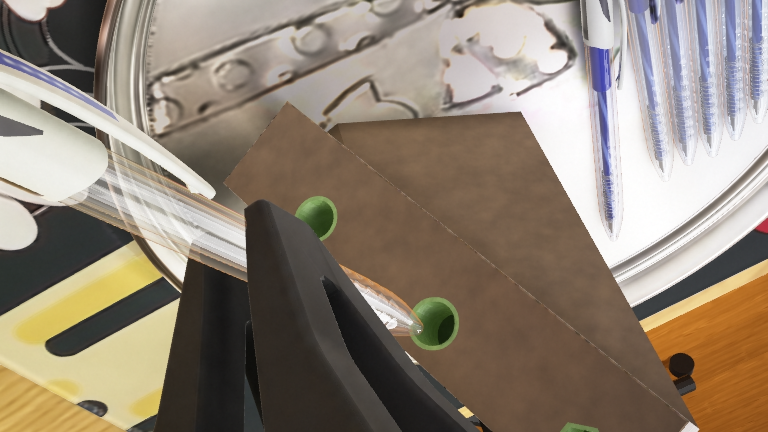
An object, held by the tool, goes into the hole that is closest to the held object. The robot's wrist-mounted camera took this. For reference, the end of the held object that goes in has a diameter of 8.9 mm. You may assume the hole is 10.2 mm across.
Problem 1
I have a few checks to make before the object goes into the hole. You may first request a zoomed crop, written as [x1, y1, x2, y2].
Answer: [350, 240, 500, 390]
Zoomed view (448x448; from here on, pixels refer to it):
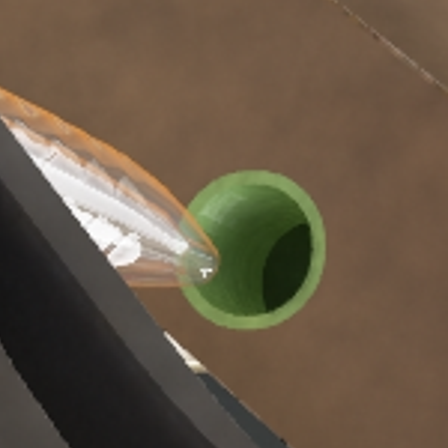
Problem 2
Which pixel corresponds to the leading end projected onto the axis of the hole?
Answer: [217, 235]
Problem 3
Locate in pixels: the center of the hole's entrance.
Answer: [249, 249]
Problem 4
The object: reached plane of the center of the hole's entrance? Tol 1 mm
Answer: no
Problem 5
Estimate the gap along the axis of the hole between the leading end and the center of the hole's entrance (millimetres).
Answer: 7 mm
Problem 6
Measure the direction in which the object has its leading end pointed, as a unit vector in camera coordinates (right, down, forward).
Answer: [0.44, 0.30, 0.84]
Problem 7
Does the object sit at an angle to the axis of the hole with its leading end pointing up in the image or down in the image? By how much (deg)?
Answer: down, 1 deg
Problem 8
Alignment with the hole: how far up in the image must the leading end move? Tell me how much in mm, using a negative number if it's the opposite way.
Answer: 2
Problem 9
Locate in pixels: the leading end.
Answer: [197, 262]
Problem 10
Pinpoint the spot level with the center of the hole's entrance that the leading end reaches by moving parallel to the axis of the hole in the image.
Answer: [229, 275]
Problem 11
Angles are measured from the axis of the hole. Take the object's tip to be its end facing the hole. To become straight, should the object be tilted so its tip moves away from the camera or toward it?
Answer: It should be tilted so its tip moves away from the camera.
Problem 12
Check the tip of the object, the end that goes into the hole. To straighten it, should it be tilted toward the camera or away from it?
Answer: Away from it
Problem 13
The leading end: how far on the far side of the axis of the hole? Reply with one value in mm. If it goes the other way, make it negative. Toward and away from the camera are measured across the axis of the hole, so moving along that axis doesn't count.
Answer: 1
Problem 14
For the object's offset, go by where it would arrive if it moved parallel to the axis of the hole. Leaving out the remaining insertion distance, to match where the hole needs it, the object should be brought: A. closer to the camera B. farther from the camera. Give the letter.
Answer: A
